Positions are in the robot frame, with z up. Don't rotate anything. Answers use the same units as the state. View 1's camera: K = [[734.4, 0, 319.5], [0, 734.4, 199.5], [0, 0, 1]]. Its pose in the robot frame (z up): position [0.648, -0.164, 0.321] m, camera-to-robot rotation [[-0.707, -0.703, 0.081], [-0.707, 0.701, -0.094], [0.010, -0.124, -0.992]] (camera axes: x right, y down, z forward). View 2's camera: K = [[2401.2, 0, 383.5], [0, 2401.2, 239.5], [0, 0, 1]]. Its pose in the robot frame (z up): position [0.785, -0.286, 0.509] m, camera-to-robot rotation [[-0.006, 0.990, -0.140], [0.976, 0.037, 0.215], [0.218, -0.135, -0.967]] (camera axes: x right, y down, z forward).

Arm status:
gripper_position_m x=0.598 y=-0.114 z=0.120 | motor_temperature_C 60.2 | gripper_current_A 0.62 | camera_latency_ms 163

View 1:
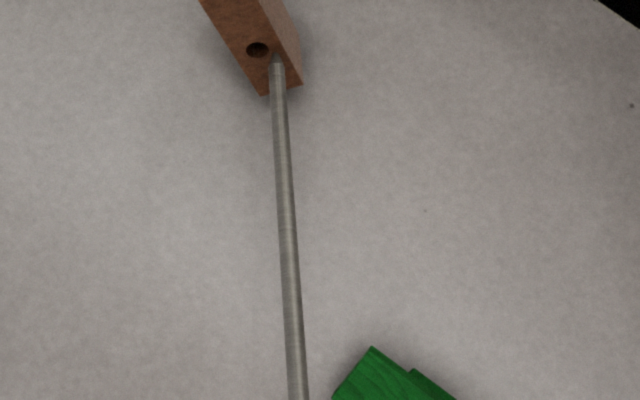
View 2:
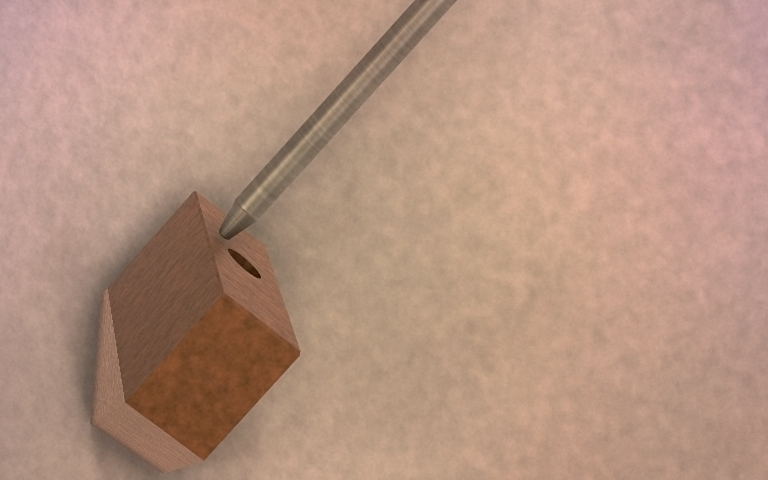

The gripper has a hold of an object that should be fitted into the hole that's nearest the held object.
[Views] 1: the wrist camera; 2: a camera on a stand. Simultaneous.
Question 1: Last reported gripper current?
0.62 A
